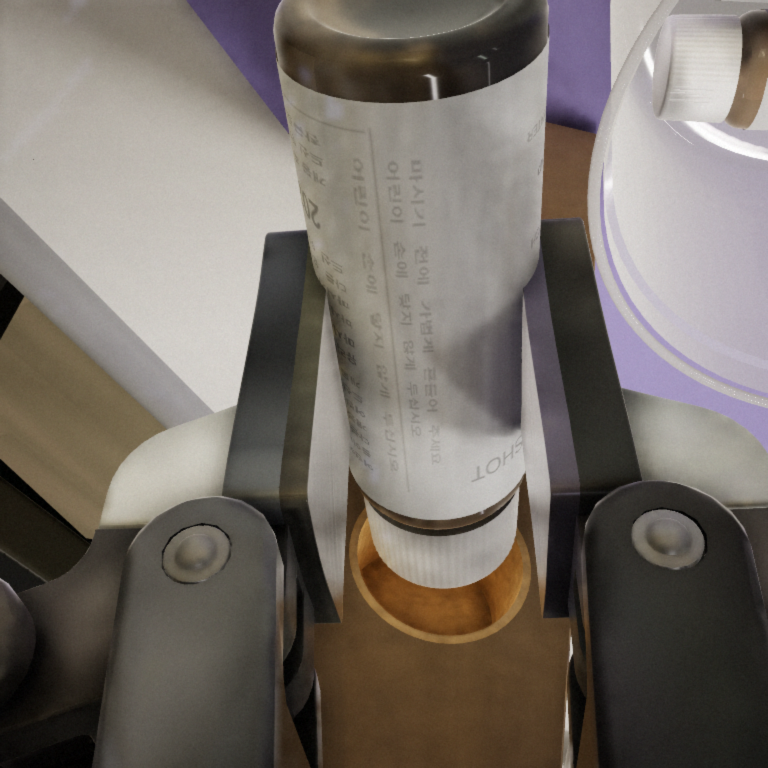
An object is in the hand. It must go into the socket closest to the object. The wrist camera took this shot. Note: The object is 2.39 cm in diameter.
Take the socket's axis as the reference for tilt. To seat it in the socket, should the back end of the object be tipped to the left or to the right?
right
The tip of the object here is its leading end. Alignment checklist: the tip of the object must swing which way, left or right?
left
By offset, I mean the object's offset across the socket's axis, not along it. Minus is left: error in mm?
-1 mm
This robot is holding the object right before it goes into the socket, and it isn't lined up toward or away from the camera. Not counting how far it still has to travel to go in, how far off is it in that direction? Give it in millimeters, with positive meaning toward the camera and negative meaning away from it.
-2 mm
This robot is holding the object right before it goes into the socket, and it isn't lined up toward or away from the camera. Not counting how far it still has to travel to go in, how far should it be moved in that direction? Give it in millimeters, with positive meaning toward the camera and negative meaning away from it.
+2 mm
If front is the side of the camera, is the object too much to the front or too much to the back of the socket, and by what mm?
Too much to the back, 2 mm.
